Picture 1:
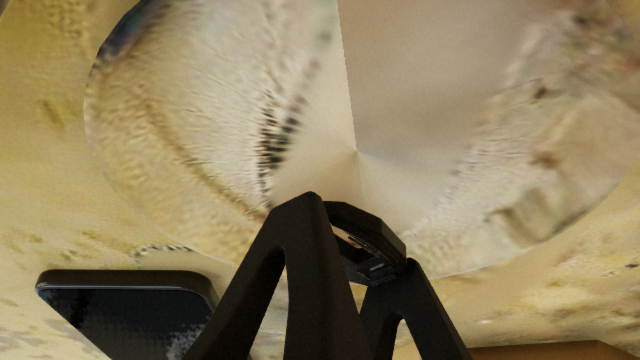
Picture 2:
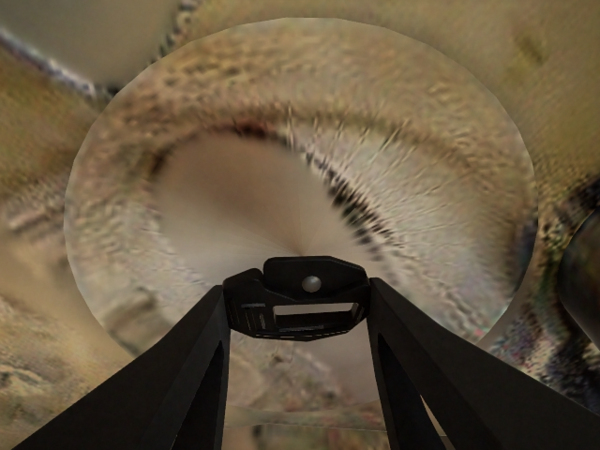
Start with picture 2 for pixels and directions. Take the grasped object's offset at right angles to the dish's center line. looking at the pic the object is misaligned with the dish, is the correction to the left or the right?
to the right
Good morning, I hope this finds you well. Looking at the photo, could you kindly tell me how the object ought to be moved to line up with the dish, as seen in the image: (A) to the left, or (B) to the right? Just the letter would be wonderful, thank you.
B
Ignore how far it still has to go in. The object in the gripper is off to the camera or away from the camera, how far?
To the camera, 6.5 mm.
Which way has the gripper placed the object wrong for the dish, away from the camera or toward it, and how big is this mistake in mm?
Toward the camera, 6.5 mm.
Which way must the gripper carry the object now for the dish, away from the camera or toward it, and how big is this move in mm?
Away from the camera, 6.5 mm.
